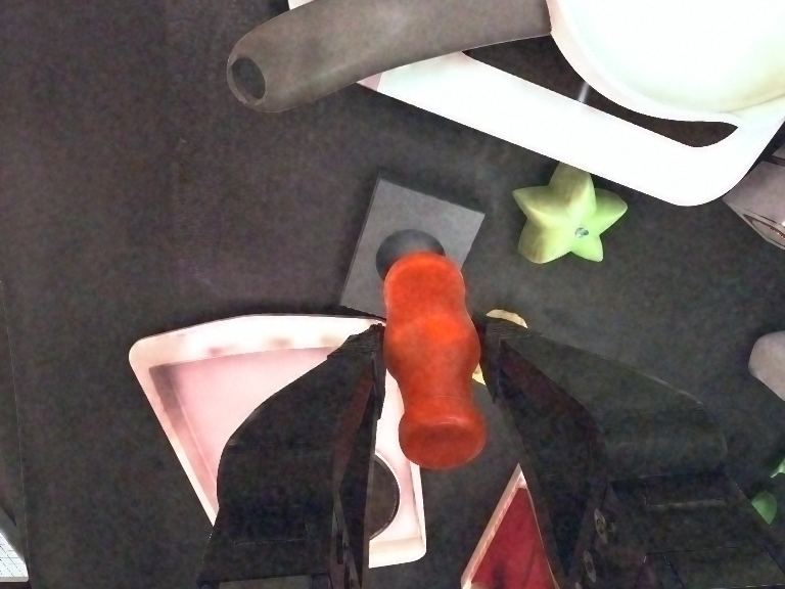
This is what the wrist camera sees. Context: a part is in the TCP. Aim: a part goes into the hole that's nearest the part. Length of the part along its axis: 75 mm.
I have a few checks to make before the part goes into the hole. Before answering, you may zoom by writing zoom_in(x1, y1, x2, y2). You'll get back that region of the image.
zoom_in(230, 100, 640, 510)
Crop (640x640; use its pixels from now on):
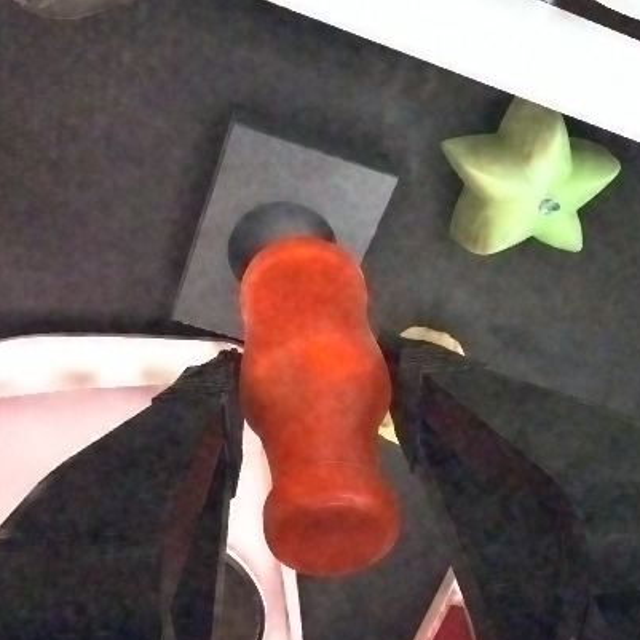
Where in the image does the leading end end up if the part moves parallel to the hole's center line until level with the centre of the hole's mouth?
[296, 239]
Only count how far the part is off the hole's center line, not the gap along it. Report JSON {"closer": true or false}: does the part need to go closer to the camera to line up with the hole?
{"closer": false}
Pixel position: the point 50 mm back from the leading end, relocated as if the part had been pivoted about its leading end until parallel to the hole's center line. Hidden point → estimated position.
[317, 413]
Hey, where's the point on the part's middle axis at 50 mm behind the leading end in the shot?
[320, 427]
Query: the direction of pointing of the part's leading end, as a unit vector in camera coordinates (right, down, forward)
[-0.01, -0.53, 0.85]
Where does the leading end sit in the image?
[302, 287]
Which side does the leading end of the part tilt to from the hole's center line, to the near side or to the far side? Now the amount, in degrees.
near side, 3.8°
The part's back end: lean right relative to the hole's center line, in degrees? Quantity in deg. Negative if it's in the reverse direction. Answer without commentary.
0.6
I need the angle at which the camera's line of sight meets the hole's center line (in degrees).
24.3°
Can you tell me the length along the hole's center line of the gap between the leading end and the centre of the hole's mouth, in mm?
29.8 mm
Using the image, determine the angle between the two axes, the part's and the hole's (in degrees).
3.8°
